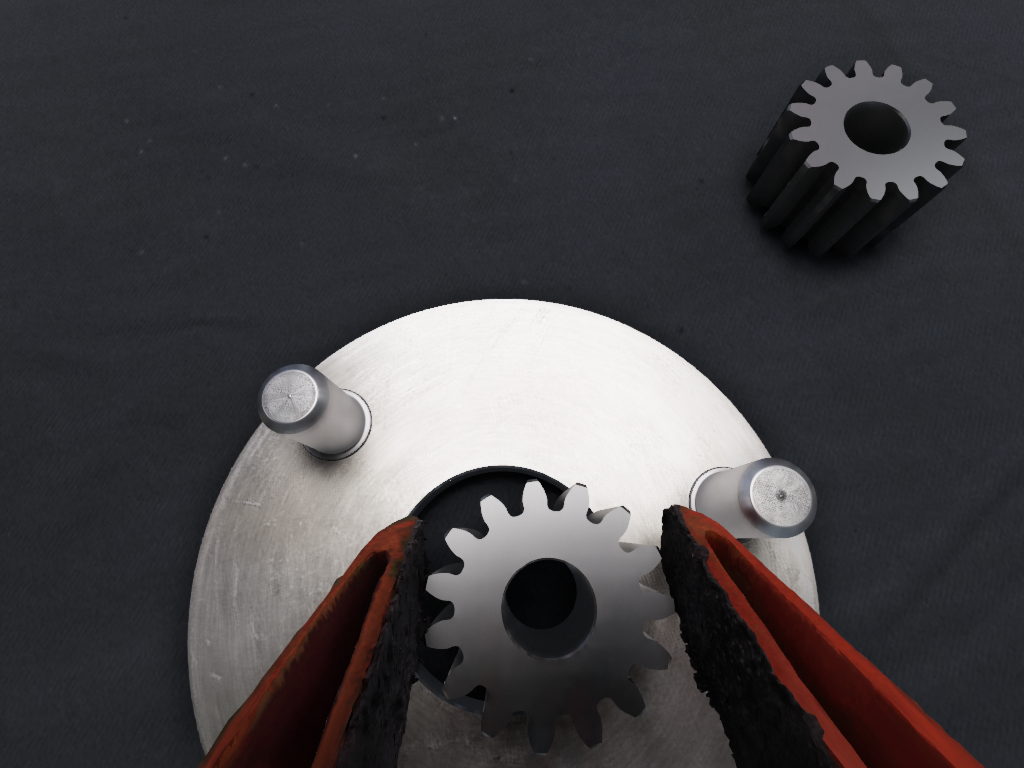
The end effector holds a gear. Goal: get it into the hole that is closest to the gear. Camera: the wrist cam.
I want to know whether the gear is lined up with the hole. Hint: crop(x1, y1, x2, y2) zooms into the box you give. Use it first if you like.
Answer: crop(330, 288, 810, 768)
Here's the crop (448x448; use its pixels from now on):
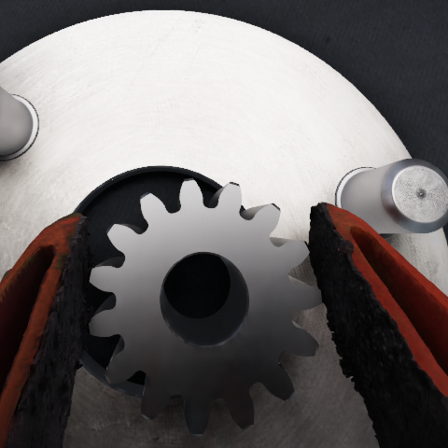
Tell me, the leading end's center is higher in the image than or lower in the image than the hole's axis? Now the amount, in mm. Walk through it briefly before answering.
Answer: Leading end at [196, 282], hole at [159, 275]
Gap along the axis ≈ 2.8 mm
Pushed straight in, it lands at [196, 280]
Its miss has a component of 5.9 px down in the image
Scale that way ≈ 4.56 px/mm
Offset = 5.9 / 4.56 = 1.3 mm
Final answer: 1.3 mm lower
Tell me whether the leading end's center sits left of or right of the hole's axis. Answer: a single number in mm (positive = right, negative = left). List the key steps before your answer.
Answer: Leading end at [196, 282], hole at [159, 275]
Gap along the axis ≈ 2.8 mm
Pushed straight in, it lands at [196, 280]
Its miss has a component of 36.7 px right
Scale that way ≈ 4.26 px/mm
Offset = 36.7 / 4.26 = 8.6 mm
Final answer: 8.6
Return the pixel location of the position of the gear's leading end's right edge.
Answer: [289, 282]
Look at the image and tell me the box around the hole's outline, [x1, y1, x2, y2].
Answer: [53, 166, 267, 398]
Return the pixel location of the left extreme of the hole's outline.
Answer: [52, 274]
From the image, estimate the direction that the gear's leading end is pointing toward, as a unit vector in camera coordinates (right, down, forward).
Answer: [0.00, 0.27, 0.96]
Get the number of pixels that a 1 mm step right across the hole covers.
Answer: 4.2
